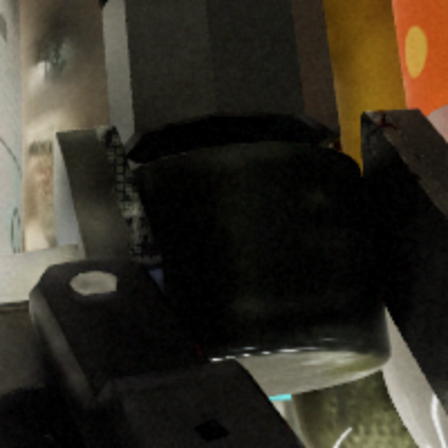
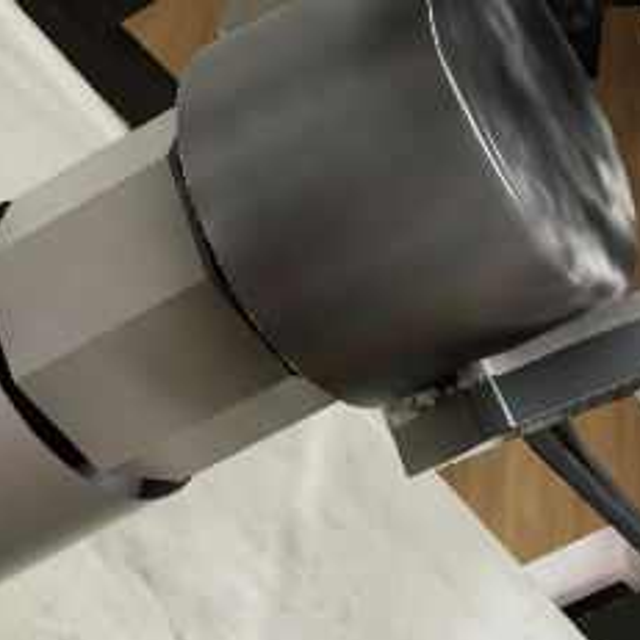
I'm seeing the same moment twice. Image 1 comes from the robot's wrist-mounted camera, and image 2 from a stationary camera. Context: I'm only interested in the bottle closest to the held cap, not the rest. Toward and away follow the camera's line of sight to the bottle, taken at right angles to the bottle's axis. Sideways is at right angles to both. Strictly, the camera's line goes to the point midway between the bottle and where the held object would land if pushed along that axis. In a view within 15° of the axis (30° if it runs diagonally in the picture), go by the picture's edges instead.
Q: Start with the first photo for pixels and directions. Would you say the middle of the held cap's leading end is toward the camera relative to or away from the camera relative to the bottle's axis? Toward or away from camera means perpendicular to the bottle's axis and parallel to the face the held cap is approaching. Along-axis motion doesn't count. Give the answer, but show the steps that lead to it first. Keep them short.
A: The first photo: leading end at x=228, y=185, bottle at x=224, y=147
The second photo: leading end at x=299, y=229, bottle at x=281, y=243
Let g be the gap along the axis, d the offset away from the first photo's camera, and s the offset to the right in the first photo
s ≈ -0.1 mm
In the first photo it looks 4.9 mm out along the axis: 0.96 g + 0.29 d = 4.9
In the second photo it looks 2.0 mm out along the axis: 0.89 g - 0.45 d - 0.03 s = 2.0
Solving: g = 4.0 mm, d = 3.5 mm
=> away
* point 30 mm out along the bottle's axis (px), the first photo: x=250, y=389
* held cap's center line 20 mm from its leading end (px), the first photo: x=252, y=342
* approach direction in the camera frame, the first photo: [-0.04, -0.93, 0.37]
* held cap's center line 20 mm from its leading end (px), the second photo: x=502, y=133
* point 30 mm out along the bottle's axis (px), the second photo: x=571, y=87
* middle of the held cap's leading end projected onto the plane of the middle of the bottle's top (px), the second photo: x=261, y=249
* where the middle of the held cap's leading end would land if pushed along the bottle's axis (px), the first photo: x=225, y=155
